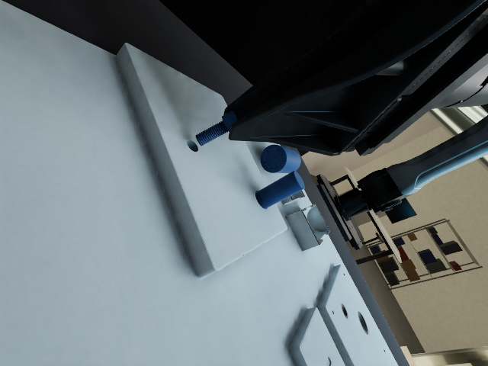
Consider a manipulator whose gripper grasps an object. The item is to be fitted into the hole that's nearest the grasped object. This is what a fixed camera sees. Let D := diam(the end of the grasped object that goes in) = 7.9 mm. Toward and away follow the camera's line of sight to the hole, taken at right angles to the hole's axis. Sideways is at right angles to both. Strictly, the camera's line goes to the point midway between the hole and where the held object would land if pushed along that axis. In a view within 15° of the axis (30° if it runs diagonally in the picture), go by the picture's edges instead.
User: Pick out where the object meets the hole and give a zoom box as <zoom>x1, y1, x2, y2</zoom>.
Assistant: <zoom>170, 90, 270, 190</zoom>
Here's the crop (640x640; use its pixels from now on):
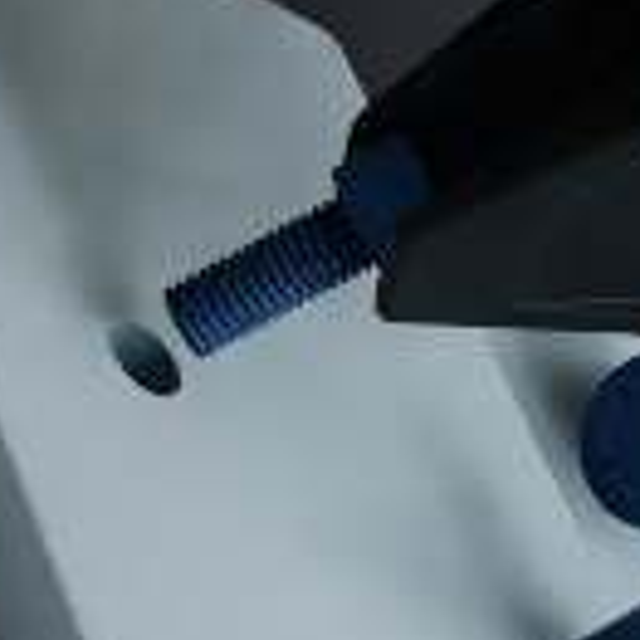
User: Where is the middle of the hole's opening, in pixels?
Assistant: (145, 356)
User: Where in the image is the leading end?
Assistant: (182, 325)
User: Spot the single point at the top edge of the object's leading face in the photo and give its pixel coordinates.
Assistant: (161, 288)
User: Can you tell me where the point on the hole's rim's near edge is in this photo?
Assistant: (126, 372)
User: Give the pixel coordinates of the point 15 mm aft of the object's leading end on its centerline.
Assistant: (315, 252)
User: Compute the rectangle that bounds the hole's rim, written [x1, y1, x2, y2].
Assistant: [109, 318, 180, 395]
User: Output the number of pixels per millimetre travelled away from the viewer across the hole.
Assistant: 5.3
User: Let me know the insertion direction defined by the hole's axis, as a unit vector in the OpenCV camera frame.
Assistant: [-0.76, 0.47, 0.45]
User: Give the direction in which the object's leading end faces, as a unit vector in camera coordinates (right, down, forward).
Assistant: [-0.89, 0.45, 0.10]
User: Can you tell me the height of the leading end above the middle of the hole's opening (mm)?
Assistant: 5.5 mm
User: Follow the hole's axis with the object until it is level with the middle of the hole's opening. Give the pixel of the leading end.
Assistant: (146, 355)
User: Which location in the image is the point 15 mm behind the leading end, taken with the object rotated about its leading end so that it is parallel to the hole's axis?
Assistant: (289, 235)
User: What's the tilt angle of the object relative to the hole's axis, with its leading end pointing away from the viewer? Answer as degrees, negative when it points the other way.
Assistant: -18.5
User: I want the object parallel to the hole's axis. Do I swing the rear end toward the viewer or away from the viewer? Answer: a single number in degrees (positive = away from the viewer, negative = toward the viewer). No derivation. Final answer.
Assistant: -18.5
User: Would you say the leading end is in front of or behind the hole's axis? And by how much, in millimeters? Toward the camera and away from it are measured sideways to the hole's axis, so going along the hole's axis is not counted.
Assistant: Behind, 0.3 mm
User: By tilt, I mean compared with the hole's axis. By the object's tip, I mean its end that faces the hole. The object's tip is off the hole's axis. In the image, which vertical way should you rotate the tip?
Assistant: Down
